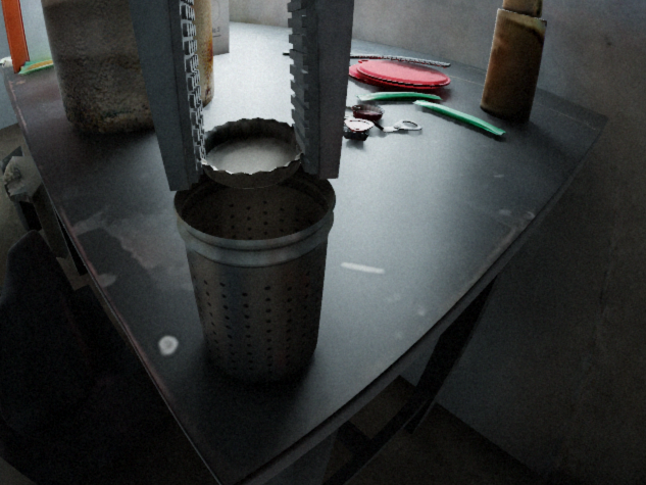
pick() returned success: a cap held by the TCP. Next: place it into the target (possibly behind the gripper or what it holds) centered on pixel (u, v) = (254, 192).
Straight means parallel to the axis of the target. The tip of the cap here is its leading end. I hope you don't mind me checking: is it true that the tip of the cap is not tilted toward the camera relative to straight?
Yes
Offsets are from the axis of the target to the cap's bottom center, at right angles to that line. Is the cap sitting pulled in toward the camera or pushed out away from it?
Pushed out away from the camera, 13.1 mm.
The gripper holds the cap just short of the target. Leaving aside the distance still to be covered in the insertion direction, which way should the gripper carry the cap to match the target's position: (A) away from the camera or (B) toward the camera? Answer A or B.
B
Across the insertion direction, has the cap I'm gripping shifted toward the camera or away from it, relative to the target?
It has shifted away from the camera.
